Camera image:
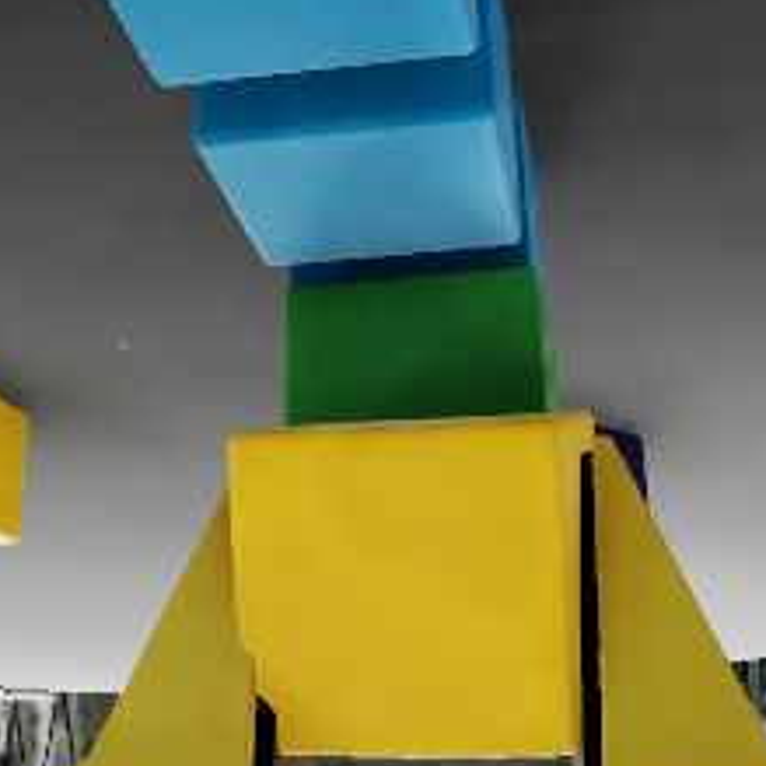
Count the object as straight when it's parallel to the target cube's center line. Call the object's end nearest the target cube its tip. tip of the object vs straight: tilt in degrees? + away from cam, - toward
-19°
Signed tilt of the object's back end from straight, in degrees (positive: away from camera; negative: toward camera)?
+19°
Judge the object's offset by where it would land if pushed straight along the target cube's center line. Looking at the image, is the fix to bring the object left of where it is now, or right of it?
The fix is to bring it left.
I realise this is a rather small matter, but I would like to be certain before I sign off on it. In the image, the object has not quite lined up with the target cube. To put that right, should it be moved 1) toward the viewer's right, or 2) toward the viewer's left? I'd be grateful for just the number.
2
